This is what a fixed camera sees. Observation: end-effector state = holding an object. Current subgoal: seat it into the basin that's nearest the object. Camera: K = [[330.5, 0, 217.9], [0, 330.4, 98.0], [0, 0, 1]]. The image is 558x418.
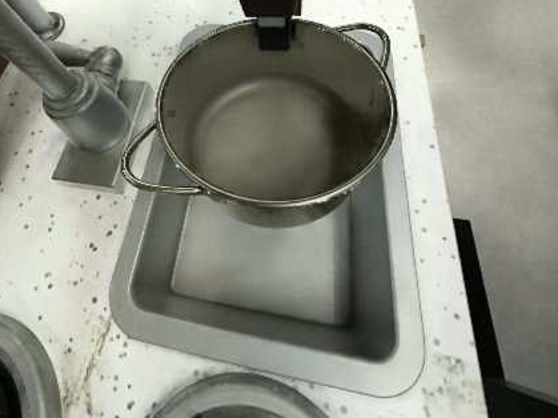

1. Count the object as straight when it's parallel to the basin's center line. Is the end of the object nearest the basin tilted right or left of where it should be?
right
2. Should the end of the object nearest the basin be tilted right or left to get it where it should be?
left
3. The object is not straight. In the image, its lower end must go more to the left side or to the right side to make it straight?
left
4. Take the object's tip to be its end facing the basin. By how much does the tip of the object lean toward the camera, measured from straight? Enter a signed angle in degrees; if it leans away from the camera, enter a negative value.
7°
